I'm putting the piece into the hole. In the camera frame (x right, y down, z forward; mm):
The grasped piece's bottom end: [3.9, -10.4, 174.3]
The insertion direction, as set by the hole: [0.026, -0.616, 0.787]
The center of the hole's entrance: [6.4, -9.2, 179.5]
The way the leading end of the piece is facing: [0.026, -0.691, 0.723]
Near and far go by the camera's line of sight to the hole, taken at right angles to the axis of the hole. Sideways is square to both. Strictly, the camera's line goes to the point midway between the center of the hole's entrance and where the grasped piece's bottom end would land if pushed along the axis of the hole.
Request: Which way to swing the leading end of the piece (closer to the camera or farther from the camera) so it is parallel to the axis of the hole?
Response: farther
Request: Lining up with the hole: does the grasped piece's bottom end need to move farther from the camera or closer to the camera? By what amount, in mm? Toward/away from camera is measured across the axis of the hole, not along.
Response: farther, 4 mm
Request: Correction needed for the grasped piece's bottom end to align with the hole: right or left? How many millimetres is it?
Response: right, 2 mm
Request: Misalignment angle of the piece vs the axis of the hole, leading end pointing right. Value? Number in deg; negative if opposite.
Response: 0.1
